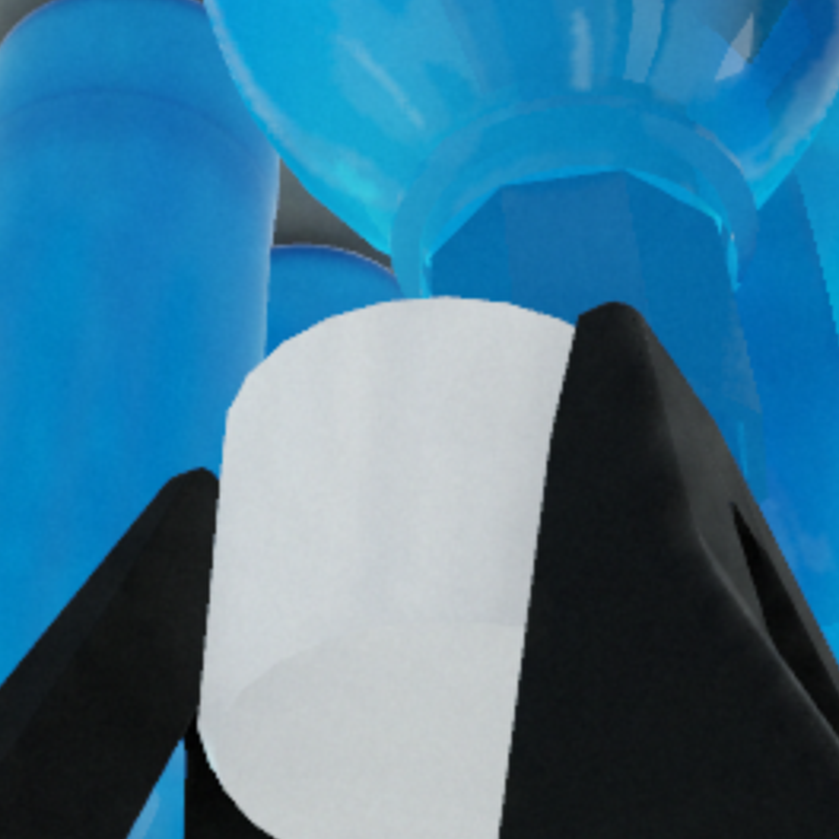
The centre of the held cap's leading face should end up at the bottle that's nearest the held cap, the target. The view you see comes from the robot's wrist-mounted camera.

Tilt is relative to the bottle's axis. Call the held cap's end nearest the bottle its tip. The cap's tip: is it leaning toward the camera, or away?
away

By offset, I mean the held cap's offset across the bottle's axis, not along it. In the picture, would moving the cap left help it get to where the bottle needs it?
No

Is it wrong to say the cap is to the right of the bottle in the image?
Yes

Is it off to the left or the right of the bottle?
left

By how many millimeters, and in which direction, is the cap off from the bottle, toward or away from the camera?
9.4 mm toward the camera

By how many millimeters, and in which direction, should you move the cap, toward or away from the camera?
9.4 mm away from the camera
